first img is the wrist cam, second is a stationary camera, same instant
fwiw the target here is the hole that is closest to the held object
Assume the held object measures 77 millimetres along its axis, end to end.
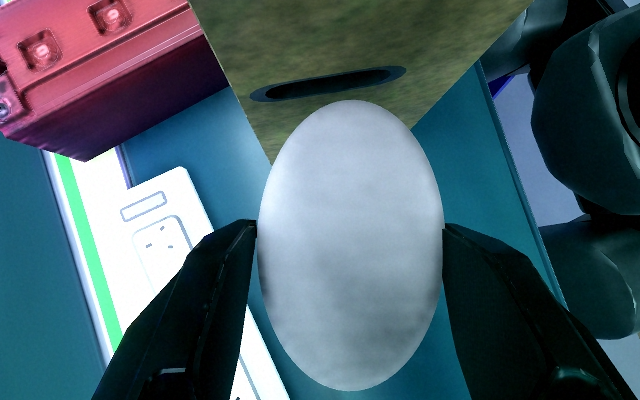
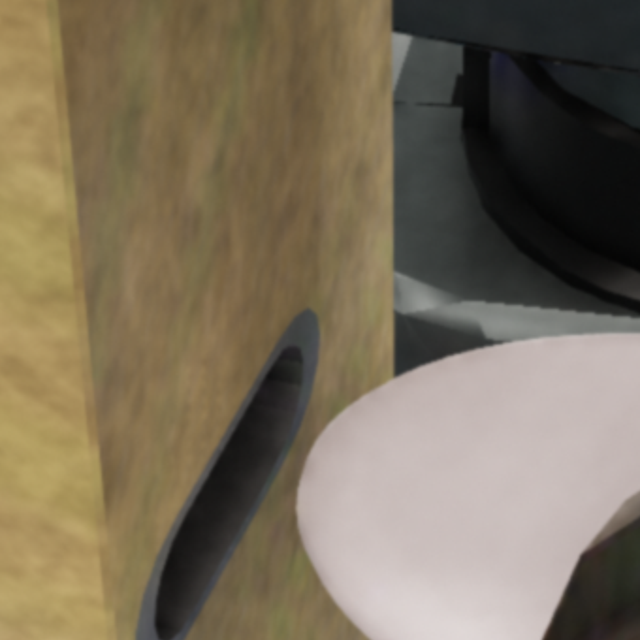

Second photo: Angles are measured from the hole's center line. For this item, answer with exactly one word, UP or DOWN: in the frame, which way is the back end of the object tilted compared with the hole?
DOWN
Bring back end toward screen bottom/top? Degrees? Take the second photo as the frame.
Toward screen top, 4°
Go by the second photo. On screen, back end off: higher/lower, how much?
Lower, 4°
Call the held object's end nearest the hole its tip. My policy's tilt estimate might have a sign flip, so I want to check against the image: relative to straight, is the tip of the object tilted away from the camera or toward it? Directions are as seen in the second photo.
The tip is tilted away from the camera.
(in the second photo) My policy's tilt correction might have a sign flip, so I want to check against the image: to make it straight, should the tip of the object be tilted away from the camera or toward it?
The tip should be tilted toward the camera.
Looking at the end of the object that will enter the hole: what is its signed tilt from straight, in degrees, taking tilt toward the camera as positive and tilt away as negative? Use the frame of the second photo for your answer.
-12°
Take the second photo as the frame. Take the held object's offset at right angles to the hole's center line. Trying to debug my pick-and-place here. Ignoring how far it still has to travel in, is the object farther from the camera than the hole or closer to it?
Farther
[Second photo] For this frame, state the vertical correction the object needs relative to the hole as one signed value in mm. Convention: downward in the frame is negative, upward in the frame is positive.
-6.3 mm
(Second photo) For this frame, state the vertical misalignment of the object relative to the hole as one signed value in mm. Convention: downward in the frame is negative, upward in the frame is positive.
+6.3 mm
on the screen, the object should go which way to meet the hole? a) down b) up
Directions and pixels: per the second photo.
a
